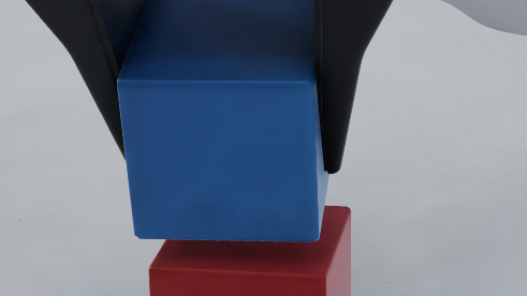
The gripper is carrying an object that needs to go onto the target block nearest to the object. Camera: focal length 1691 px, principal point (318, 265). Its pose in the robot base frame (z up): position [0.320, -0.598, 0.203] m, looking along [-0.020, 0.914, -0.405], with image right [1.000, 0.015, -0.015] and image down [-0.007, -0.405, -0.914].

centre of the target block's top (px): (253, 234)
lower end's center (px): (238, 192)
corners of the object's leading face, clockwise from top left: (163, 144), (334, 146), (320, 244), (133, 241)
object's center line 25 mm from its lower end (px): (227, 56)
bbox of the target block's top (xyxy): [146, 197, 352, 276]
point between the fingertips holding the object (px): (229, 142)
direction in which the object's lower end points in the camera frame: [0.04, 0.81, 0.58]
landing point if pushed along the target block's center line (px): (239, 233)
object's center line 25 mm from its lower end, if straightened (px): (232, 44)

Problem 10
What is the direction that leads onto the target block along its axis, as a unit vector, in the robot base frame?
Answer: [0.00, 0.00, -1.00]

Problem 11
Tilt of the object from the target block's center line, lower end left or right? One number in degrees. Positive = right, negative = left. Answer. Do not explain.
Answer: 2

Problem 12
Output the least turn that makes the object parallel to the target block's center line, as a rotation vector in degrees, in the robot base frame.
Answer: [-12, 1, 0]

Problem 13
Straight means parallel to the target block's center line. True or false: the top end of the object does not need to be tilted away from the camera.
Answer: False

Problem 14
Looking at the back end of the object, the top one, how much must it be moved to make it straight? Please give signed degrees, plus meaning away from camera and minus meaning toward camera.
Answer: +12°

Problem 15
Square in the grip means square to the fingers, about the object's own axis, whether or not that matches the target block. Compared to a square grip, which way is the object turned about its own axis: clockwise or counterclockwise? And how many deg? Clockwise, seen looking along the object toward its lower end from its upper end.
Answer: counterclockwise, 1°

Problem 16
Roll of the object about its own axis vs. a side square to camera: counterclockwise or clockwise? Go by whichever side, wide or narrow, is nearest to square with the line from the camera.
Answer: clockwise

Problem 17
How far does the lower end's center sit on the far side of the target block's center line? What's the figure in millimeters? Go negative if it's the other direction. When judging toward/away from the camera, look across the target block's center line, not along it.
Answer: 1

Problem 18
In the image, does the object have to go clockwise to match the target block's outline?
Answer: Yes.

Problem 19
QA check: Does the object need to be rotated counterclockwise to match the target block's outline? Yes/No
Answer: No
